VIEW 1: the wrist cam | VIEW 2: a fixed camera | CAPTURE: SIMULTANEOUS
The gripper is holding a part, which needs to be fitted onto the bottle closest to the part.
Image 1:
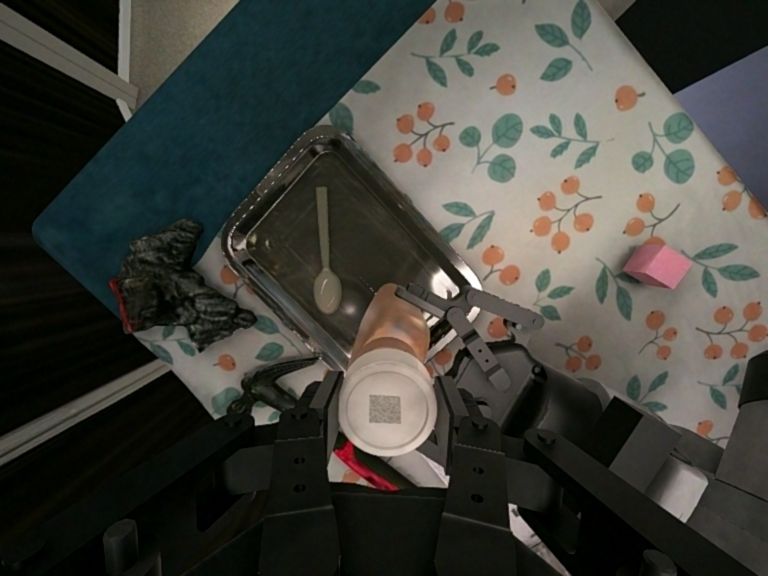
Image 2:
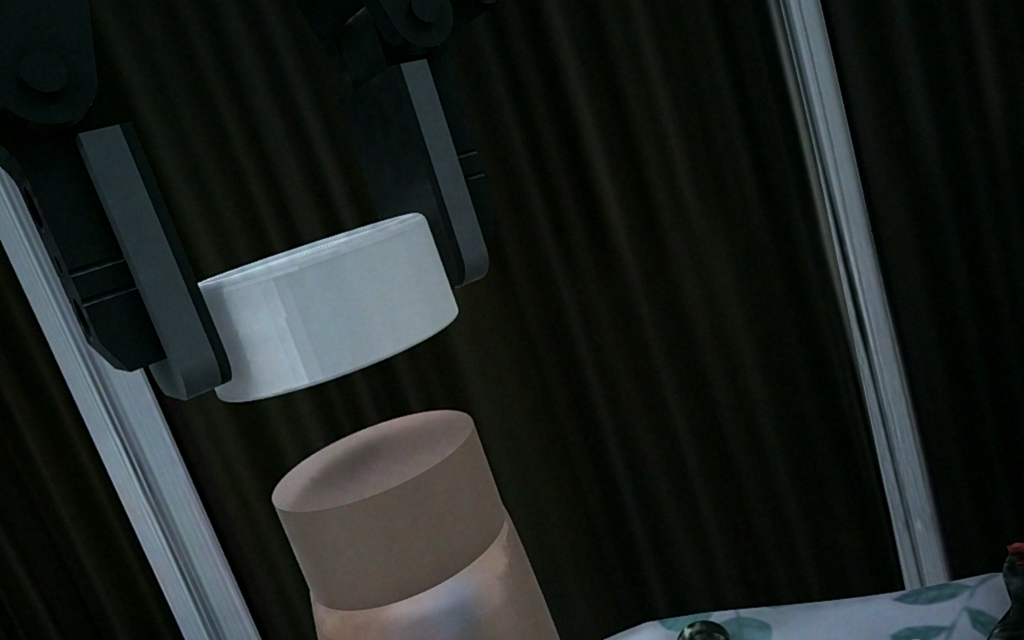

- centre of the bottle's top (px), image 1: (387, 381)
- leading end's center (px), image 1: (387, 392)
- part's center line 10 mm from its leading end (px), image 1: (387, 402)
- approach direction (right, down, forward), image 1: [0.01, -0.13, 0.99]
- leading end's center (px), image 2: (341, 351)
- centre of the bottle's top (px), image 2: (374, 455)
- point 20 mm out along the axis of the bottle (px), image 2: (333, 350)
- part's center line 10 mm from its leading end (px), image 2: (321, 295)
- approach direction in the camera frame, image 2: [0.31, 0.93, 0.21]
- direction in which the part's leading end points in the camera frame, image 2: [0.30, 0.93, 0.20]
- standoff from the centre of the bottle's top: 20 mm
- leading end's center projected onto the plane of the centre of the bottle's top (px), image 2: (382, 457)
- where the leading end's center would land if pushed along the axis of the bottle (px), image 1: (387, 375)
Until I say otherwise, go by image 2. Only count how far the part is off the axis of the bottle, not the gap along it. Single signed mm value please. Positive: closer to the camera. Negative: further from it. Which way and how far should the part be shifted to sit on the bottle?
-3
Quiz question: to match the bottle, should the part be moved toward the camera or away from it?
Away from it
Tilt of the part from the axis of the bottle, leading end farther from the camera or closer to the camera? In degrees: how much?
0 deg
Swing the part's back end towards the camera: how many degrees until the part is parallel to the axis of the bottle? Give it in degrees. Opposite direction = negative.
0
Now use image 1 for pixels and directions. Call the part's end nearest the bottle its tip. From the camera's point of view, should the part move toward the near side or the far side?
Toward the far side.
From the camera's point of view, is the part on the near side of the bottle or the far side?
The near side.
